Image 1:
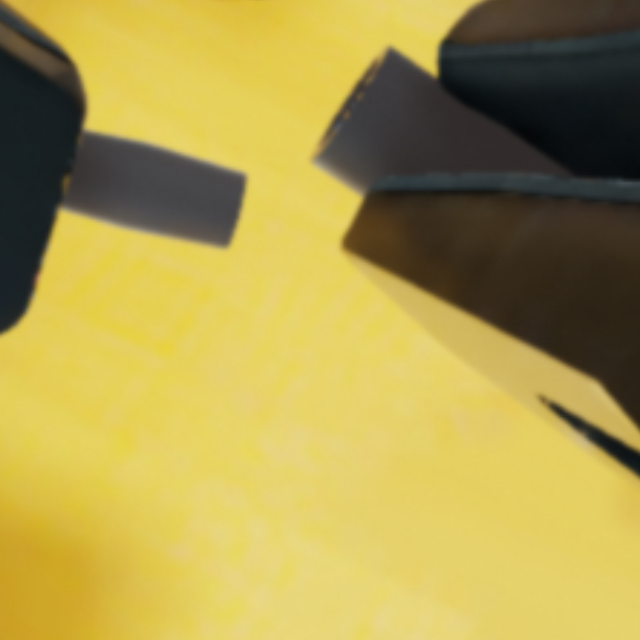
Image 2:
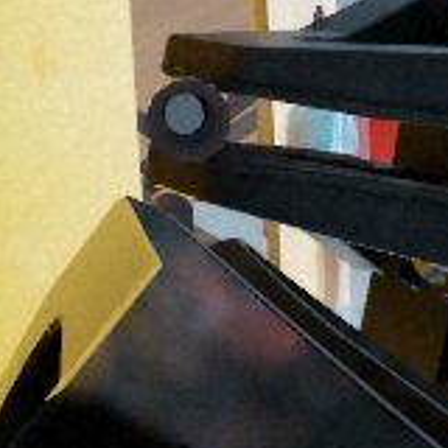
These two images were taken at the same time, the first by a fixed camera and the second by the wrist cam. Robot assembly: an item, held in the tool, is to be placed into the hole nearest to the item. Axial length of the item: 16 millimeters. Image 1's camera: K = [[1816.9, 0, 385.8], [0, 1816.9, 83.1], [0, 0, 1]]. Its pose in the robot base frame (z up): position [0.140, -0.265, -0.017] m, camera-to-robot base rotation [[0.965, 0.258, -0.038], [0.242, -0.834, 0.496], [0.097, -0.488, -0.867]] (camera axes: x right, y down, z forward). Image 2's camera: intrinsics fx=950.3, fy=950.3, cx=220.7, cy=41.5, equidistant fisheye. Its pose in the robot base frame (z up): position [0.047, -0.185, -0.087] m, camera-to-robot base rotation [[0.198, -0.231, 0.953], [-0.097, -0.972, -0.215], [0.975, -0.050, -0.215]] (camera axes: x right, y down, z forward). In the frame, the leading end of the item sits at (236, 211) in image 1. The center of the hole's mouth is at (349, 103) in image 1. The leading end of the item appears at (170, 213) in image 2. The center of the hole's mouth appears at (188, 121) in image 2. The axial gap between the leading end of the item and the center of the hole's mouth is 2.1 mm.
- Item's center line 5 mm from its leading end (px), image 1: (152, 189)
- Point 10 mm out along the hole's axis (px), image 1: (208, 8)
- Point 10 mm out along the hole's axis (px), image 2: (189, 128)
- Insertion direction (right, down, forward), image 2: [-0.05, 0.02, 1.00]
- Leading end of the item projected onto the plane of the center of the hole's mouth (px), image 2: (170, 209)
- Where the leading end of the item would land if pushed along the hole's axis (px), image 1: (266, 230)
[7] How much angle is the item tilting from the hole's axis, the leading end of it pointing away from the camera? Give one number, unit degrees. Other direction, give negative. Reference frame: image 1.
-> +5
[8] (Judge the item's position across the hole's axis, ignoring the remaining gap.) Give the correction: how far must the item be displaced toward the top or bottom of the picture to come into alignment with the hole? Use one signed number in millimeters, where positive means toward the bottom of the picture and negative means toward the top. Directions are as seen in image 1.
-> -9 mm
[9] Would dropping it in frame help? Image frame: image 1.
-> No
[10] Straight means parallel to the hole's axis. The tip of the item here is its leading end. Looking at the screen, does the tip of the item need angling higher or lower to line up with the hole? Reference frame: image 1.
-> Lower
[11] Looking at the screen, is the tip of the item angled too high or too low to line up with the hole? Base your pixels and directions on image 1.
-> Too high
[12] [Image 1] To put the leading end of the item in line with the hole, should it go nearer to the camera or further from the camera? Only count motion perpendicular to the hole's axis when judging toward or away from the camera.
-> Further
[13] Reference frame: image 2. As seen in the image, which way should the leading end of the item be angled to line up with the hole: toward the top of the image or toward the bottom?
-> bottom
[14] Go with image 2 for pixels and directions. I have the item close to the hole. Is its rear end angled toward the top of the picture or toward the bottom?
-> Bottom
